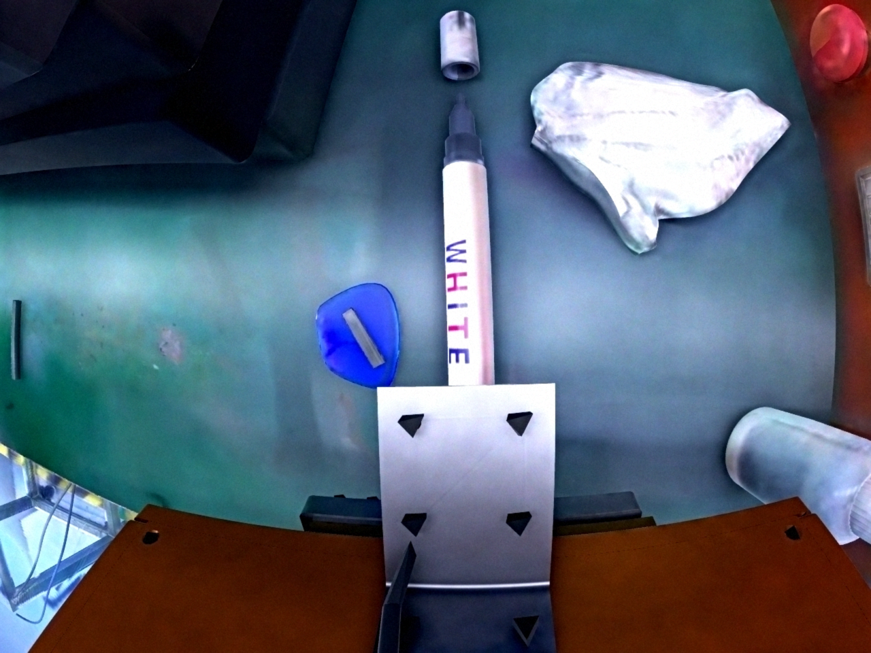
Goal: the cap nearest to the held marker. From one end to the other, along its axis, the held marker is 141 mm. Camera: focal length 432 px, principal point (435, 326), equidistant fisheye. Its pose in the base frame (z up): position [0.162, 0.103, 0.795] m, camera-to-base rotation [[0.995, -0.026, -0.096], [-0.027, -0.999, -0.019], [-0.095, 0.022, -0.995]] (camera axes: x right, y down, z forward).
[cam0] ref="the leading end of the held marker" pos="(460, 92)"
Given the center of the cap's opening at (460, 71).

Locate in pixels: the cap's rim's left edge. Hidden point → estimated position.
(446, 71)
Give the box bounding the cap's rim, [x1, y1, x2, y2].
[446, 63, 474, 78]
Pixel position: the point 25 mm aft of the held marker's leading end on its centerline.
(463, 147)
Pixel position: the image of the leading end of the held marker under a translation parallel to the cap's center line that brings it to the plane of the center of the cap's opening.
(459, 73)
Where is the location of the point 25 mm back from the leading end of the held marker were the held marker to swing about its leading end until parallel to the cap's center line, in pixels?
(463, 148)
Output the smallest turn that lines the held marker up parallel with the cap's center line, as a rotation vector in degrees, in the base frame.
[3, 0, 0]
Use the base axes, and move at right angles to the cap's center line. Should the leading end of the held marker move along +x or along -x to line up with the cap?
+x
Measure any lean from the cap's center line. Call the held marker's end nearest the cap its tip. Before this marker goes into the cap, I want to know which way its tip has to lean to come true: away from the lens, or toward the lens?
Toward the lens
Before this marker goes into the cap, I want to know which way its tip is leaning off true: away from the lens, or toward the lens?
Away from the lens
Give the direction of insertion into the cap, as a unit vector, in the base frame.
[0.00, 1.00, 0.00]
